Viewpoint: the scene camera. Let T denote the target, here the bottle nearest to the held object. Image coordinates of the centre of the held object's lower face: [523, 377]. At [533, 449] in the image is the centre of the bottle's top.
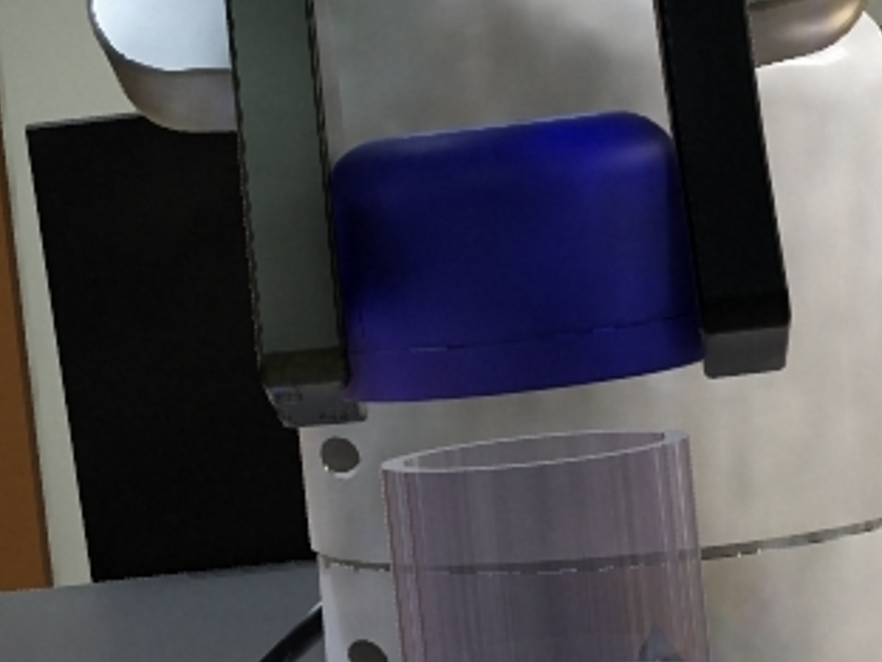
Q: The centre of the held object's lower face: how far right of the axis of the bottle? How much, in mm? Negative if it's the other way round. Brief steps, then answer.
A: Lower end at [523, 377], bottle at [533, 449]
Gap along the axis ≈ 5.8 mm
Pushed straight on, it lands at [530, 447]
Its miss has a component of 2.8 px left
Scale that way ≈ 12.26 px/mm
Offset = 2.8 / 12.26 = 0.2 mm
Answer: -0.2

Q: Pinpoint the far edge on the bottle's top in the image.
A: [532, 435]

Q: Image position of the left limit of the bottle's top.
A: [378, 465]

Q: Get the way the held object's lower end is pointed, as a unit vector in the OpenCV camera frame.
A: [0.12, 0.99, 0.07]

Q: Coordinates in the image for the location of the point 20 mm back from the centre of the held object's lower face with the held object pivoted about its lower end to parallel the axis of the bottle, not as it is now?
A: [498, 134]

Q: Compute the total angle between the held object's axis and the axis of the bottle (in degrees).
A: 1 degree
